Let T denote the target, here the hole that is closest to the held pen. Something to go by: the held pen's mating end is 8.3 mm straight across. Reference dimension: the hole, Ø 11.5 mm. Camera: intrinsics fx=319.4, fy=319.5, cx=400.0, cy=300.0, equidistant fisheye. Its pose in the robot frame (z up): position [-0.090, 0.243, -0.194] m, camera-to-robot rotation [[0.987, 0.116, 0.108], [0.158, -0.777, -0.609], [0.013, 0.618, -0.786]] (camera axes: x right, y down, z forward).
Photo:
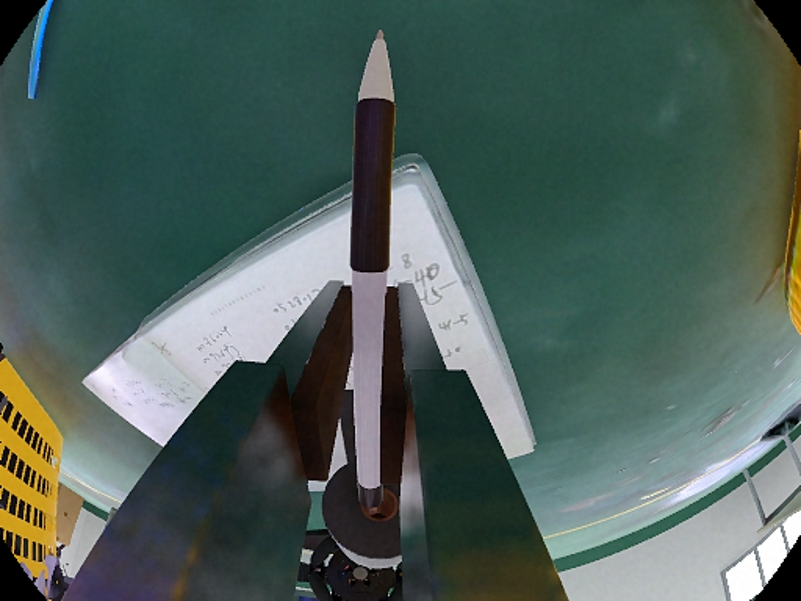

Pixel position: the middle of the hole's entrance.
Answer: (379, 504)
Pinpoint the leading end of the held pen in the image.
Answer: (370, 500)
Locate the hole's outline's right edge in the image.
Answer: (395, 505)
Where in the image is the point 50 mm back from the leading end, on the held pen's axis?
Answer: (368, 383)
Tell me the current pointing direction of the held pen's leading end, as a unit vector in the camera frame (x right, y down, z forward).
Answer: [-0.04, 0.96, 0.29]
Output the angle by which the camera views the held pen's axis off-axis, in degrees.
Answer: 37°
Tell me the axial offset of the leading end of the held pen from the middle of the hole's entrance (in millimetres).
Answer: 7.0 mm
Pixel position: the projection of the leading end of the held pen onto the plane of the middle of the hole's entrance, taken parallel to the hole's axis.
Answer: (370, 505)
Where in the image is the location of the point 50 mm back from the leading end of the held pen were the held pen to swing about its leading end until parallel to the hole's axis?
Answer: (370, 439)
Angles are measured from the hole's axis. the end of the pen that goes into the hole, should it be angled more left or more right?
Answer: left
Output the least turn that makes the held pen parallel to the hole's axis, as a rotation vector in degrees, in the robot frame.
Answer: [21, 2, -1]
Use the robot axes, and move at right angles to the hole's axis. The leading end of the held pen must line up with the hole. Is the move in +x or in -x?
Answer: +x
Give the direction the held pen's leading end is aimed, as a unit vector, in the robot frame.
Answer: [0.10, -0.93, 0.36]
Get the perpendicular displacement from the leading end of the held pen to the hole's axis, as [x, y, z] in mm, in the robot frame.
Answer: [3.1, 0.3, -0.6]
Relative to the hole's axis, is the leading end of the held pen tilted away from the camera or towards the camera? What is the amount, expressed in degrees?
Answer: Towards, 21°
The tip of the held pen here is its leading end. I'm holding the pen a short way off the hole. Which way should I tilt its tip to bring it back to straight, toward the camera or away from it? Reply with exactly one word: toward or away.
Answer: away
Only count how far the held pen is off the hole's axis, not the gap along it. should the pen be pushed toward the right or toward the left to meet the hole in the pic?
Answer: toward the right
